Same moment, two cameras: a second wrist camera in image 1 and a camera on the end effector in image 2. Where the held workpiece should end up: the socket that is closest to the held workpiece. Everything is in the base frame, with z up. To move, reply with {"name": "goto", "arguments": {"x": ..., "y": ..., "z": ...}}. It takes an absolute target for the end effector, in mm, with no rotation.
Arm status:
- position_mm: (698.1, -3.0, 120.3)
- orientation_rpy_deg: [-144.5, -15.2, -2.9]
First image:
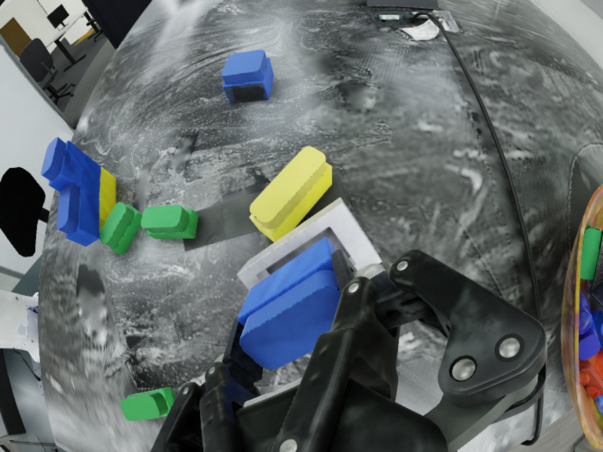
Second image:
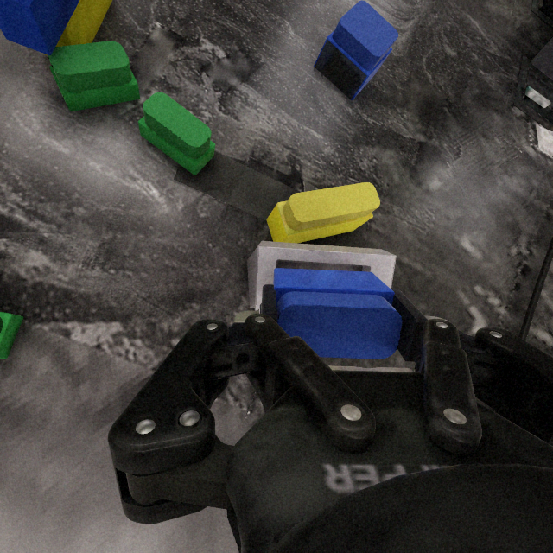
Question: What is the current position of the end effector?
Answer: (698.1, -3.0, 120.3)
